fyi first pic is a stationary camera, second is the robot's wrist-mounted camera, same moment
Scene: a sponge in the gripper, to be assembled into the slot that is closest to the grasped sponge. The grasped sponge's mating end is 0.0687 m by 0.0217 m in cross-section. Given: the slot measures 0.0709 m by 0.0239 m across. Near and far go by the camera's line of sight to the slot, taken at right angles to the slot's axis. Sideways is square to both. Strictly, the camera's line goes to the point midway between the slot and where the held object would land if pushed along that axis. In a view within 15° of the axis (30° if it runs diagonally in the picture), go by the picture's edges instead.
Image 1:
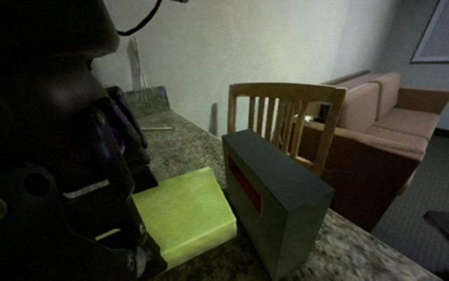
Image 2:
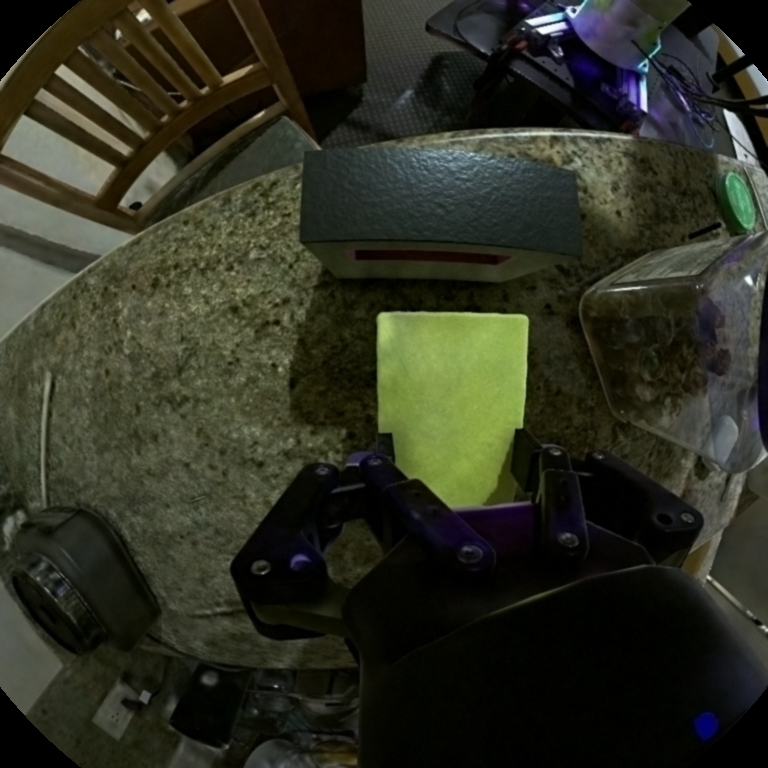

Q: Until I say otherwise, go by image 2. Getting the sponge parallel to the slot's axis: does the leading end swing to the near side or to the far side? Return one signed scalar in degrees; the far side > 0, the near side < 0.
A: 0
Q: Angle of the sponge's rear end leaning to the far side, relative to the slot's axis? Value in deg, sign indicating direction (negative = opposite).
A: 0
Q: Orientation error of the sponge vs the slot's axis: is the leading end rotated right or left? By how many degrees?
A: Left, 1 degree
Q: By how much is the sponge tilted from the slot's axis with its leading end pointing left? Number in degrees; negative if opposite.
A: 1
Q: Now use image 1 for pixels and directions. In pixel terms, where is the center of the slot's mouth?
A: [241, 179]
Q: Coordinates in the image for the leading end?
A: [221, 194]
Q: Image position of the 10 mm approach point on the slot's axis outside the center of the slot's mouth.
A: [232, 182]
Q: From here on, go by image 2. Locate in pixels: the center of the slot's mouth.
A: [431, 256]
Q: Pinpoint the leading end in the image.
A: [451, 312]
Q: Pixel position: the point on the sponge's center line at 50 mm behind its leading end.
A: [450, 418]
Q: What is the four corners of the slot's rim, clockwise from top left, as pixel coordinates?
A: [350, 250], [514, 256], [496, 265], [355, 260]
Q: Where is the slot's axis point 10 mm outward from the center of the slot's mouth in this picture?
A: [431, 277]
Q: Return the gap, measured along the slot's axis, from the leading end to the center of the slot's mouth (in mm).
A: 26 mm
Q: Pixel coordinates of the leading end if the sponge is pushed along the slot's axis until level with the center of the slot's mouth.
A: [451, 257]
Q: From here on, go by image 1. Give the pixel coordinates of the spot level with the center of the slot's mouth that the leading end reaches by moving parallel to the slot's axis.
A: [246, 185]
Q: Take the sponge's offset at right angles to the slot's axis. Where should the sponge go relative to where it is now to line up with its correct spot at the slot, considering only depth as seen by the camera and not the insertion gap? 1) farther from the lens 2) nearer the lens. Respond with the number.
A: 1
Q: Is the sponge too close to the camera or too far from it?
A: Too close
